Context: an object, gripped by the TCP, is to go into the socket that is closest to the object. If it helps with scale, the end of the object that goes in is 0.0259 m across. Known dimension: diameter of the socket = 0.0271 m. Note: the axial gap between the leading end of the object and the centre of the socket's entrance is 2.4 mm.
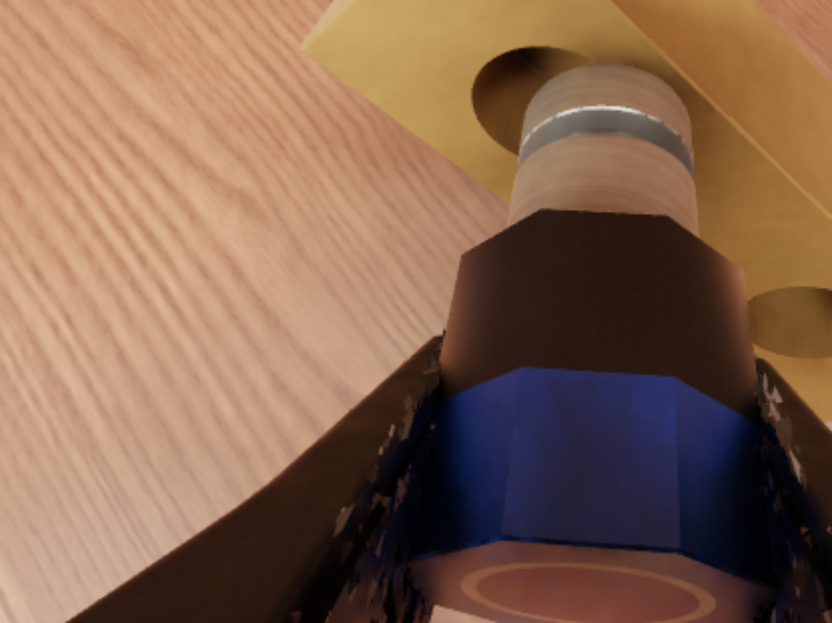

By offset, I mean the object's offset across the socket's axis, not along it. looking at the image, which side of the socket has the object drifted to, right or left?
right

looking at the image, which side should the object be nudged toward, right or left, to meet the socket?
left

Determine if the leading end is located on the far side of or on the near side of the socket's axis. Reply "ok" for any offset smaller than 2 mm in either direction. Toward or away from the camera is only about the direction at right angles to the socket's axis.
Near side

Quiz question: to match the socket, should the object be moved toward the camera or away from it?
Away from it

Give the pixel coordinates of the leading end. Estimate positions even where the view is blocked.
(606,120)

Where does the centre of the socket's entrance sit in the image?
(551,111)

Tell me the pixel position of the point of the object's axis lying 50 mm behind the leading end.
(592,453)

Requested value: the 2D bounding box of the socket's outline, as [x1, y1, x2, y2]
[471, 46, 633, 167]

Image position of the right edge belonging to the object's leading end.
(685,133)

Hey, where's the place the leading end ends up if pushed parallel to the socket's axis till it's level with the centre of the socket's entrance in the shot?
(608,110)

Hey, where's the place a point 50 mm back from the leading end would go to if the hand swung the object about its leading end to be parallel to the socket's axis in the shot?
(545,444)
